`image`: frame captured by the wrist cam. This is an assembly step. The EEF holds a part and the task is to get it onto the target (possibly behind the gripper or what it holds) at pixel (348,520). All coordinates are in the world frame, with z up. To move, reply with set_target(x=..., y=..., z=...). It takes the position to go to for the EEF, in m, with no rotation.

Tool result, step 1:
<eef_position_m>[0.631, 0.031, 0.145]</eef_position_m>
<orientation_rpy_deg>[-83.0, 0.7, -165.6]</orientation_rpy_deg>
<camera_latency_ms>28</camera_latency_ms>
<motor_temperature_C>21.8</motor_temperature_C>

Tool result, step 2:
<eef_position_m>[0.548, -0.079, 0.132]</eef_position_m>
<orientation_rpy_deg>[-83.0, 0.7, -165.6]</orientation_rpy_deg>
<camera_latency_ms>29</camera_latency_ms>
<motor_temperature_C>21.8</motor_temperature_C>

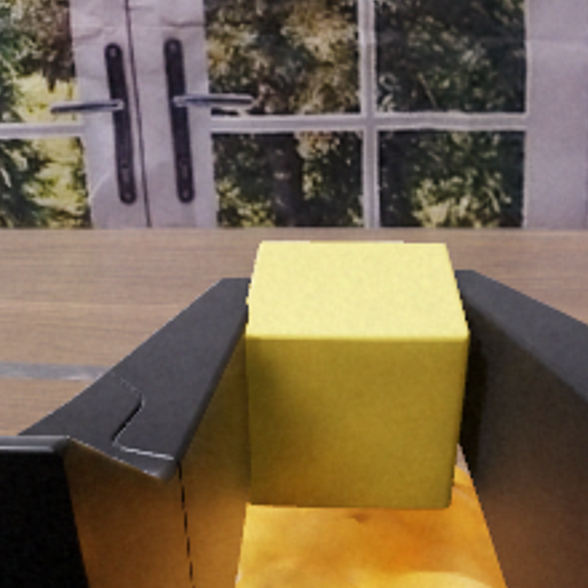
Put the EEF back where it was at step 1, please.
set_target(x=0.631, y=0.031, z=0.145)
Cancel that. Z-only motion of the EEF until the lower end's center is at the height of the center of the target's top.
set_target(x=0.548, y=-0.079, z=0.123)
